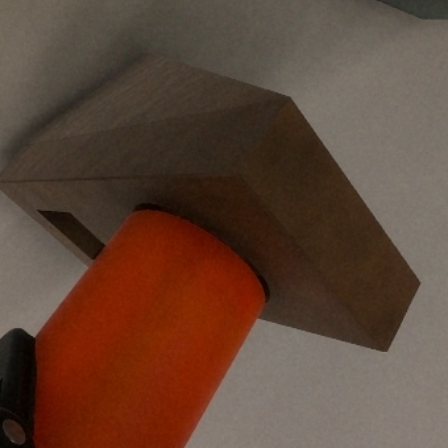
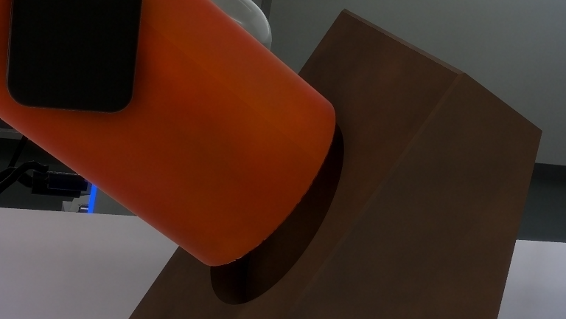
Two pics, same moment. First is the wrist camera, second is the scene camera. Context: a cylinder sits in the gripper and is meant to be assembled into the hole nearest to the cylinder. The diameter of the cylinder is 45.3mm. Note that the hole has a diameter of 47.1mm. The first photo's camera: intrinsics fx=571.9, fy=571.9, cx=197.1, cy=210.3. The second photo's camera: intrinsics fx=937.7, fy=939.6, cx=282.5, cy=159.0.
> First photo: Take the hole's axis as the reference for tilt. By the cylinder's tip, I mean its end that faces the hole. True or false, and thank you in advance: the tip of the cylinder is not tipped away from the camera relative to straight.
False
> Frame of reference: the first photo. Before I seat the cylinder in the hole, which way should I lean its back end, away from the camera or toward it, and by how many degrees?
Away from the camera, by 7 degrees.
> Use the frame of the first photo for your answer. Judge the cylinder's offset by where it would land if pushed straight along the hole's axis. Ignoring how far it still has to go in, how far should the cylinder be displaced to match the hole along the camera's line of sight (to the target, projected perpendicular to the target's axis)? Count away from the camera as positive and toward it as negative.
+4.4 mm
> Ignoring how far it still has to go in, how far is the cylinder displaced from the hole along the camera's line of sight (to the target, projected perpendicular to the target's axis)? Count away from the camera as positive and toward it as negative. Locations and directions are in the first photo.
-4.4 mm
